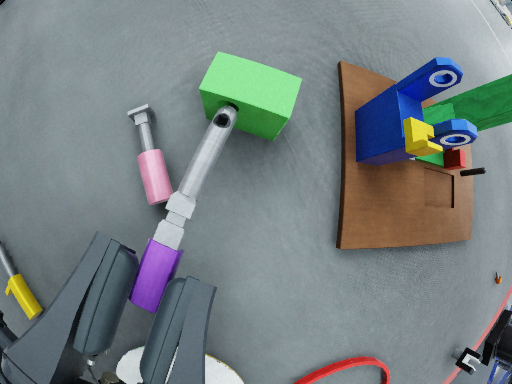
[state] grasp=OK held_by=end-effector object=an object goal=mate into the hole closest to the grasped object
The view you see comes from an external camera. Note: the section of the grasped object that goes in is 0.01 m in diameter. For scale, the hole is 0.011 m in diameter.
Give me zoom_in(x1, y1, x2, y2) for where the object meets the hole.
zoom_in(150, 70, 260, 180)
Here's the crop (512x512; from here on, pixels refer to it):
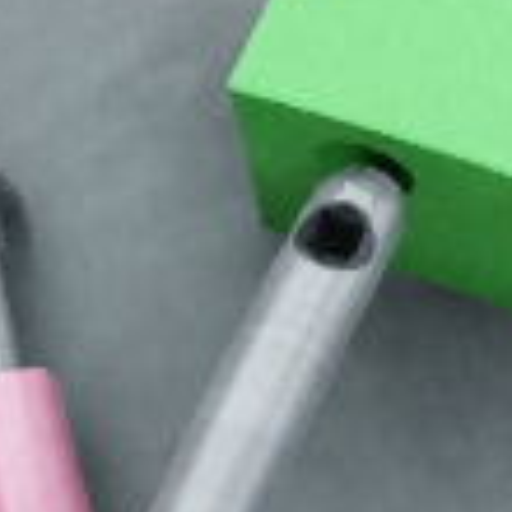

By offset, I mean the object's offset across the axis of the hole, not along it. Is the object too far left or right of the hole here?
right

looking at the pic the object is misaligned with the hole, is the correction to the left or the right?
to the left

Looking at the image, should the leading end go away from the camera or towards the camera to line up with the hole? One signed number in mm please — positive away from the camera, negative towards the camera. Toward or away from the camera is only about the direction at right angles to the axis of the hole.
1.1

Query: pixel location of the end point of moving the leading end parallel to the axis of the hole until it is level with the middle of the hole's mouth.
(378, 170)

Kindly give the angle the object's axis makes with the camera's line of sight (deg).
59°

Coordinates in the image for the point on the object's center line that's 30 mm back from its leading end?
(244, 436)

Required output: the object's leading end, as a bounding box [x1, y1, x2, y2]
[336, 159, 409, 209]

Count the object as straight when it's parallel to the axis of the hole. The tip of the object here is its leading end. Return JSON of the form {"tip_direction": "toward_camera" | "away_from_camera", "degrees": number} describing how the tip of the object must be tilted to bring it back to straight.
{"tip_direction": "toward_camera", "degrees": 8}

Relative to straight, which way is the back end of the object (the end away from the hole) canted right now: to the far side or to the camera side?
Camera side

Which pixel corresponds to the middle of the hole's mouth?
(364, 169)

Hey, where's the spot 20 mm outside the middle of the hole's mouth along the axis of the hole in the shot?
(295, 341)

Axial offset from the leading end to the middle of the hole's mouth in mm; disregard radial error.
1.8 mm

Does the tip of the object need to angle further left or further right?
Further left

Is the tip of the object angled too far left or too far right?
Too far right

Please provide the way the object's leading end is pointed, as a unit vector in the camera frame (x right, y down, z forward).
[0.35, -0.90, 0.24]

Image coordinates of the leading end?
(372, 184)

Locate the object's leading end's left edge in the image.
(337, 168)
